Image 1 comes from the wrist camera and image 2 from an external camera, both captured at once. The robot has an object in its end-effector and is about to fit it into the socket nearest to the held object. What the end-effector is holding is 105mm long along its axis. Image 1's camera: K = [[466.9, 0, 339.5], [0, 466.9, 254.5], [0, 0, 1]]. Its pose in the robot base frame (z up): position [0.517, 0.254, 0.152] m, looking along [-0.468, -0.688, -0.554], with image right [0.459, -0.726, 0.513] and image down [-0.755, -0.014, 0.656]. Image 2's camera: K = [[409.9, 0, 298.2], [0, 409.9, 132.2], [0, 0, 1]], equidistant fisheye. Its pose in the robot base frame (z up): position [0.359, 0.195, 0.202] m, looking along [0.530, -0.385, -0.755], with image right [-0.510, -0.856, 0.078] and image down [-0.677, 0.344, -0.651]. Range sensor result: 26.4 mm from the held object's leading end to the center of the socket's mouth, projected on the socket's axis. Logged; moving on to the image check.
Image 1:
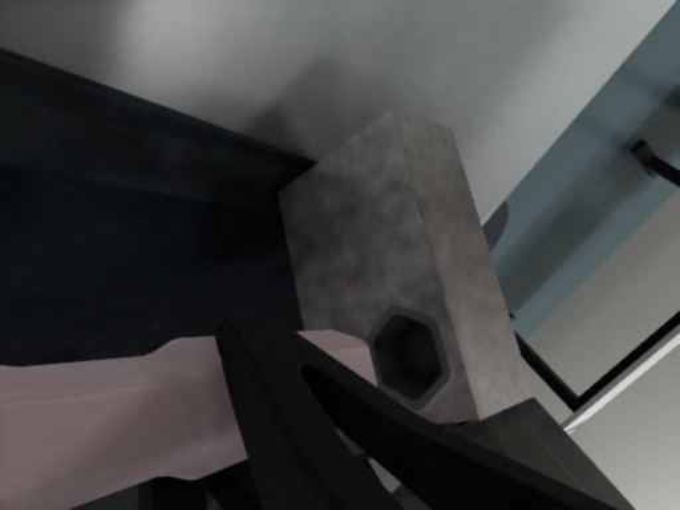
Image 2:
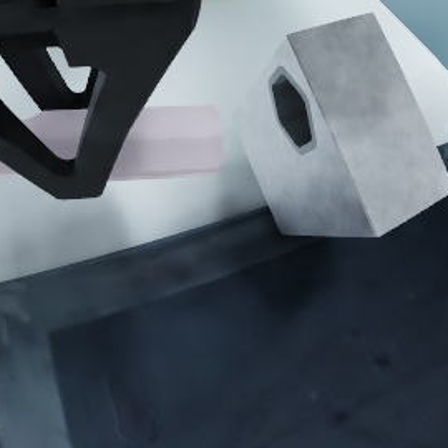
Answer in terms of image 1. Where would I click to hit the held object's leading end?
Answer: (341, 372)

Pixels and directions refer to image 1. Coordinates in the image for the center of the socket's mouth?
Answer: (405, 356)

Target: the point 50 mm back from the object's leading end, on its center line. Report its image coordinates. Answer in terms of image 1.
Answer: (200, 403)

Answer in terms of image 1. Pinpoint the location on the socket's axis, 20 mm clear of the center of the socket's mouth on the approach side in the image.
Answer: (358, 366)

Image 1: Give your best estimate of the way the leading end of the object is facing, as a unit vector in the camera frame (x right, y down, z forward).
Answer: [0.48, 0.11, 0.87]

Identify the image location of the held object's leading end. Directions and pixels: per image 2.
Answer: (218, 140)

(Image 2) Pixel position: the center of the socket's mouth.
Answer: (290, 111)

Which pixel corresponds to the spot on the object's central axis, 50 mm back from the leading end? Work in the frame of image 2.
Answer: (57, 147)

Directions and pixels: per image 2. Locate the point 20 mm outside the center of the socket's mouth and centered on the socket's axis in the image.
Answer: (235, 132)

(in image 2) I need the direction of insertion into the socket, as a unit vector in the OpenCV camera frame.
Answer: [0.86, -0.34, 0.38]

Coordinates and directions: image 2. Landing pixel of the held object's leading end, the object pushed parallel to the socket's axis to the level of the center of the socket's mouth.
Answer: (291, 112)

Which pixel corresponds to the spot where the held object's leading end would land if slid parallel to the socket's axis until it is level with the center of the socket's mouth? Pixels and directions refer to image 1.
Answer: (404, 358)

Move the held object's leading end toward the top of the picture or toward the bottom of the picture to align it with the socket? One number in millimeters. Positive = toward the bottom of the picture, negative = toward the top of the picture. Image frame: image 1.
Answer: -0.6

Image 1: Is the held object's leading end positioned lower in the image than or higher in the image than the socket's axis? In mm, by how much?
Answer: Lower, 0.6 mm

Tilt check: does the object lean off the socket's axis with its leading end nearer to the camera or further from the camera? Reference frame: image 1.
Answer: Further

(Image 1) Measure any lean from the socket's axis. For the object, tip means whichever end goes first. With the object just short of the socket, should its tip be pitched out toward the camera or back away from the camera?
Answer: Out toward the camera
